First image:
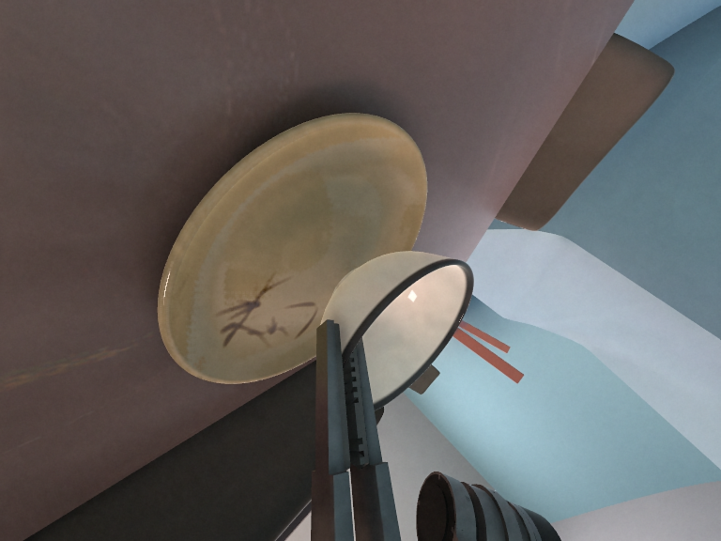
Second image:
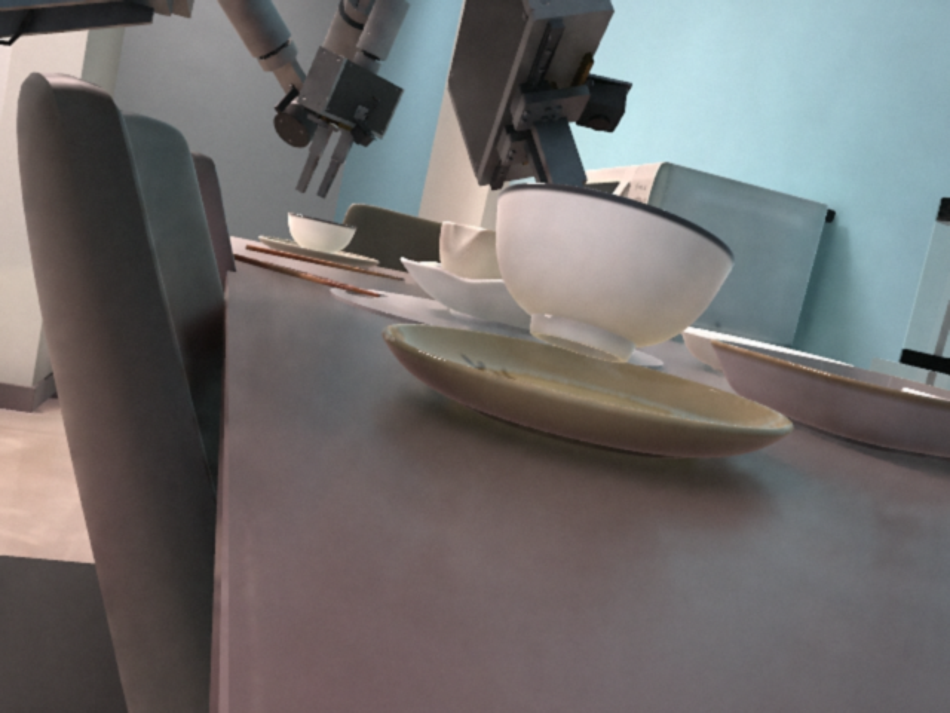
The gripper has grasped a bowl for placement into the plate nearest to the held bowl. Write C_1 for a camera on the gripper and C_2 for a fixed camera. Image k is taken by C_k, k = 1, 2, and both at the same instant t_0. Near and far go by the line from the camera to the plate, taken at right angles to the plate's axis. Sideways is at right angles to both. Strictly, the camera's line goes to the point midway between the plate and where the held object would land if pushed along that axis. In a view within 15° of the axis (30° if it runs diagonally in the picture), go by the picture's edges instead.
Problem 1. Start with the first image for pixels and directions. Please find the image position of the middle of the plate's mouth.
(336, 276)
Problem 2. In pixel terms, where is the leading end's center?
(356, 292)
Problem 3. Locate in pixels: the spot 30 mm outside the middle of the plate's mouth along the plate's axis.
(365, 303)
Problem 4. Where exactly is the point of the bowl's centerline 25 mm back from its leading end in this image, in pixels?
(377, 312)
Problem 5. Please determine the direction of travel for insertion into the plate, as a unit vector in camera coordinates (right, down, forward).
[-0.68, -0.57, 0.47]
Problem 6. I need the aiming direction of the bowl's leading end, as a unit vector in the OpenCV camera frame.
[-0.60, -0.48, 0.64]
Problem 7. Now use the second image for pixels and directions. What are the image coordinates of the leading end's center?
(578, 348)
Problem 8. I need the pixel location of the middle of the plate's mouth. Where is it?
(583, 369)
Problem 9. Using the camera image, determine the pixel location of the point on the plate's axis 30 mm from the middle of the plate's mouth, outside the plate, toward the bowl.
(597, 310)
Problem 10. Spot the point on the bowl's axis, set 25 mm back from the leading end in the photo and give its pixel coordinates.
(593, 297)
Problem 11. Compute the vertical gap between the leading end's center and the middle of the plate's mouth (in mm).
11
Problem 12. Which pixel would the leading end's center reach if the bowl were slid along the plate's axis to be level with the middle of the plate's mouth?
(572, 371)
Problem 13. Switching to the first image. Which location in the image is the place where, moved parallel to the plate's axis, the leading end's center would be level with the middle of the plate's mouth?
(347, 283)
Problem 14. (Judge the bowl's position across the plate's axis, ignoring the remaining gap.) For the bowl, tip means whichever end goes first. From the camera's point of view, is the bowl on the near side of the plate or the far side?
The far side.
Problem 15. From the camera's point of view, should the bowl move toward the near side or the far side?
Toward the near side.
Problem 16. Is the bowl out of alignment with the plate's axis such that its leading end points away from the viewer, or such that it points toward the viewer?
away
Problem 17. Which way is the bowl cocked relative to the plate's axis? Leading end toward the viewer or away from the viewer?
away
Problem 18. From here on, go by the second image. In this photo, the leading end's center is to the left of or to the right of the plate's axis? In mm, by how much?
5 mm left
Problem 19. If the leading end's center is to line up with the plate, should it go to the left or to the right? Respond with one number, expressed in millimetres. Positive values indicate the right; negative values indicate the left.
5
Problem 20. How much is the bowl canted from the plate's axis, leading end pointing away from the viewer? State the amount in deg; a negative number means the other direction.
-11.1
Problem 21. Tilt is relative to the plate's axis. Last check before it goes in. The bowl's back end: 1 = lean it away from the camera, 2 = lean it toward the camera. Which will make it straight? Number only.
2
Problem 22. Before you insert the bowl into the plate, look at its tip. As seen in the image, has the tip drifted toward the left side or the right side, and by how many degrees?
The left side, 3.8 degrees
